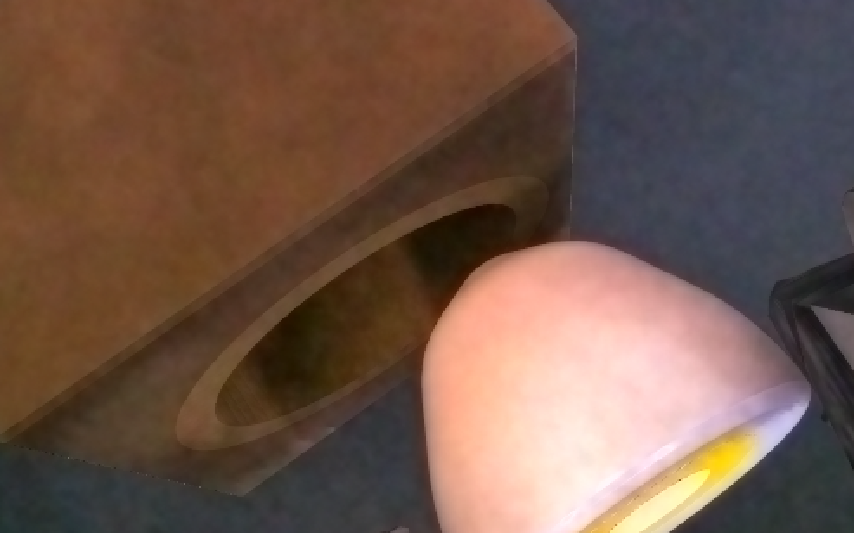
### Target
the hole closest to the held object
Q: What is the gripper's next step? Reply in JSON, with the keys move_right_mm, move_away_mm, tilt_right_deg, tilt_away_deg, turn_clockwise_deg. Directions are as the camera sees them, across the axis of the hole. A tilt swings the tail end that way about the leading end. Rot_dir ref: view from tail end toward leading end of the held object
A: {"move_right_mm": -13.5, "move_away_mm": 0.6, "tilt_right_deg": 2, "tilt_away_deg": 9, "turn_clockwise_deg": 0}
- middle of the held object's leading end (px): (484, 268)
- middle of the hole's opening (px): (372, 319)
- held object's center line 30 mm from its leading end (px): (645, 498)
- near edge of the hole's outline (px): (330, 280)
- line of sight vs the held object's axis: 67 deg
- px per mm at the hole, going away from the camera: 2.4
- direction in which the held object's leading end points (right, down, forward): [-0.51, -0.73, 0.46]
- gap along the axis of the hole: 3.0 mm
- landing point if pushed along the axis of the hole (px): (468, 247)
